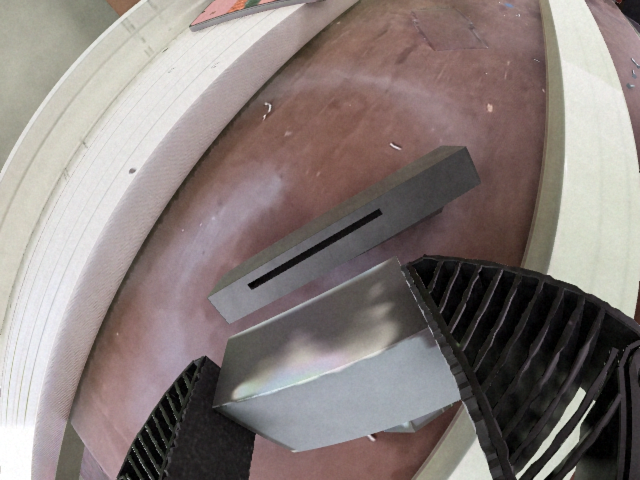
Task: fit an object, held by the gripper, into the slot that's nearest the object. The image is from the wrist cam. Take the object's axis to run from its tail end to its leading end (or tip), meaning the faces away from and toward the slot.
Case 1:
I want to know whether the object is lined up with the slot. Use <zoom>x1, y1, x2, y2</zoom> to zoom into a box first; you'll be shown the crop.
<zoom>190, 170, 430, 410</zoom>
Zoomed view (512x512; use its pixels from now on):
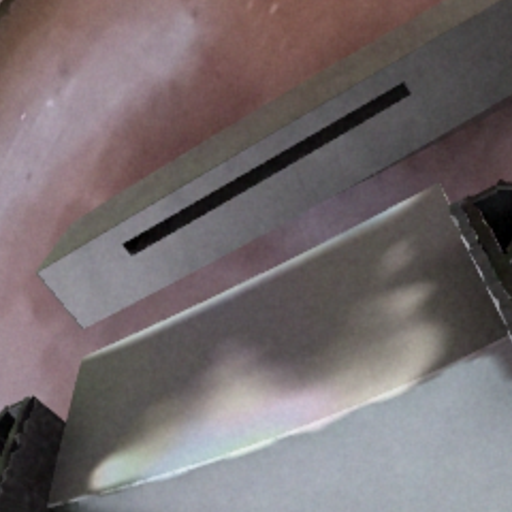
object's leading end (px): [243, 288]
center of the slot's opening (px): [258, 175]
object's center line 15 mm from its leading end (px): [239, 374]
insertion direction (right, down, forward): [0.02, -0.32, 0.95]
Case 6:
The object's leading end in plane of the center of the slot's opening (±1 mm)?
no
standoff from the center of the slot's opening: 28 mm
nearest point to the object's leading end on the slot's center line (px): [248, 254]
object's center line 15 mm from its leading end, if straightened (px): [233, 360]
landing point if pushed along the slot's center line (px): [254, 202]
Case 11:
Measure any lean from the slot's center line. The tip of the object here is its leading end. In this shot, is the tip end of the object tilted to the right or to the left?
It's tilted to the left.
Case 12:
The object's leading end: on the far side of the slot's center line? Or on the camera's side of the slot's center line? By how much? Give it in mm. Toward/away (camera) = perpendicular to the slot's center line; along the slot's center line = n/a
5 mm to the far side
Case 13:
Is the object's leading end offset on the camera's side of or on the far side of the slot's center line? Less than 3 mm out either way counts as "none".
far side
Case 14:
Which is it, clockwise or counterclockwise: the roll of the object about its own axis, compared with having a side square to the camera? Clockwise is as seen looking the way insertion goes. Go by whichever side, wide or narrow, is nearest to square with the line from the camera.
counterclockwise
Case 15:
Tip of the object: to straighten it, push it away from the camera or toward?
Away
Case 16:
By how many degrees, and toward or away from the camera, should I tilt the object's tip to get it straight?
8 degrees, away from the camera.
